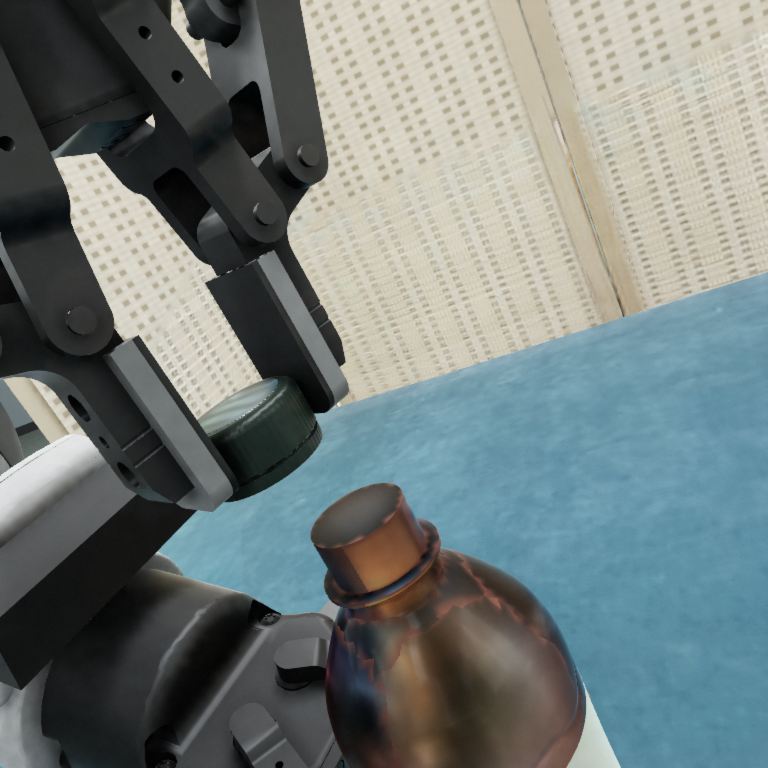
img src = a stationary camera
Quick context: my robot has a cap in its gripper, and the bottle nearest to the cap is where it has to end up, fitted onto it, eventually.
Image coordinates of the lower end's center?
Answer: (269, 463)
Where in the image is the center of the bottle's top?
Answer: (356, 513)
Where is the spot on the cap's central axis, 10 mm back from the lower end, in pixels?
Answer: (246, 428)
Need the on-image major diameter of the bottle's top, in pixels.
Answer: 103
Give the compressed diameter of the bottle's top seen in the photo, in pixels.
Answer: 46
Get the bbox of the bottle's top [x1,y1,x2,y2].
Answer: [310, 482, 402, 548]
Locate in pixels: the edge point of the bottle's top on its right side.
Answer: (400, 487)
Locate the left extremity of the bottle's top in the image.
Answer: (311, 540)
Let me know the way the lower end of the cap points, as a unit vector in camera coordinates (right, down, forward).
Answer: [0.46, 0.83, 0.30]
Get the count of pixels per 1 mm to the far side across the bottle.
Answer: 1.8
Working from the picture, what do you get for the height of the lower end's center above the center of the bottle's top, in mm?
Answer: 23.5
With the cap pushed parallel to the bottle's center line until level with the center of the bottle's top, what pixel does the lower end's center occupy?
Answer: (316, 543)
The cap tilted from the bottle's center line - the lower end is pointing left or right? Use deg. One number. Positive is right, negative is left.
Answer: 2.0
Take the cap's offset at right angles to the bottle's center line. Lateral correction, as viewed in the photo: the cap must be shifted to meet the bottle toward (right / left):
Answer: Right
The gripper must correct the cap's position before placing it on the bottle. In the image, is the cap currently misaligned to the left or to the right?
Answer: To the left
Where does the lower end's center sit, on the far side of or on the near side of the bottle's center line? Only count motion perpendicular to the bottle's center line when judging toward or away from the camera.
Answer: near side
